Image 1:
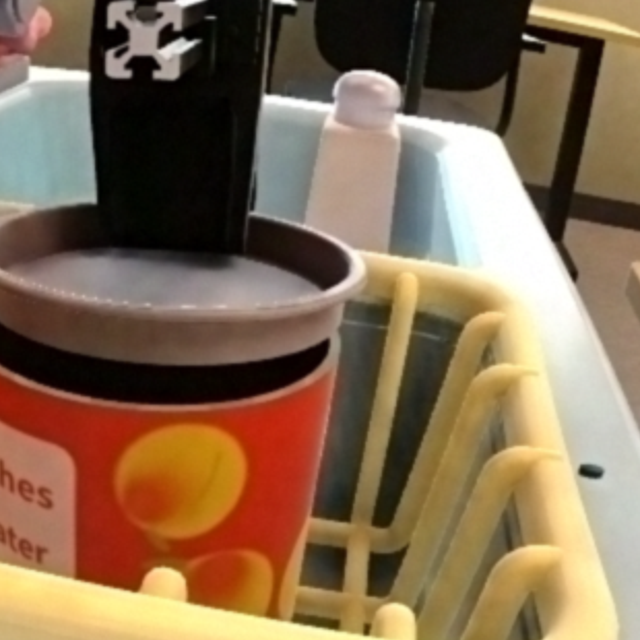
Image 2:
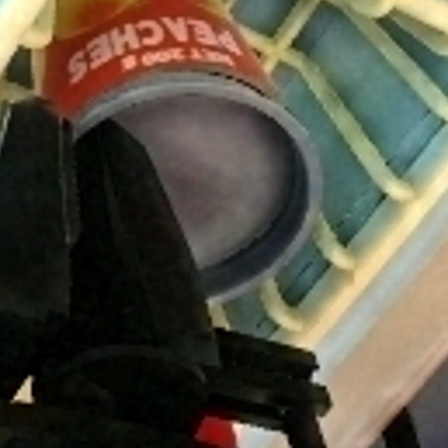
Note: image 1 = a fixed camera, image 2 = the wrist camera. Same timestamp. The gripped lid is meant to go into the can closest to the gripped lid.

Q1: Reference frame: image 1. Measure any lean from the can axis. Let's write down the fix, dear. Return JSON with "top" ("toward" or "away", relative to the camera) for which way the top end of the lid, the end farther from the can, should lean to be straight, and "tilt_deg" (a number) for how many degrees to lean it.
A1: {"top": "toward", "tilt_deg": 4}
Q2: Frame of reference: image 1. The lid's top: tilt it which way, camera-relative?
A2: Toward the camera.
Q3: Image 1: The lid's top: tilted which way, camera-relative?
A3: Away from the camera.
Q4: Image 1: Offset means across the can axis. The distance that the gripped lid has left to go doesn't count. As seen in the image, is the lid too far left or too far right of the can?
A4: Too far right
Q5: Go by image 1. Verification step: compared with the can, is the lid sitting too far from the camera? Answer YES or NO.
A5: YES
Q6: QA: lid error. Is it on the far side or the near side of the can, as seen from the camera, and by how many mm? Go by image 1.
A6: Far side, 2.1 mm
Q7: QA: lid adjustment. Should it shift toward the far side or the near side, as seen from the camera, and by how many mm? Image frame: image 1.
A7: Near side, 2.1 mm
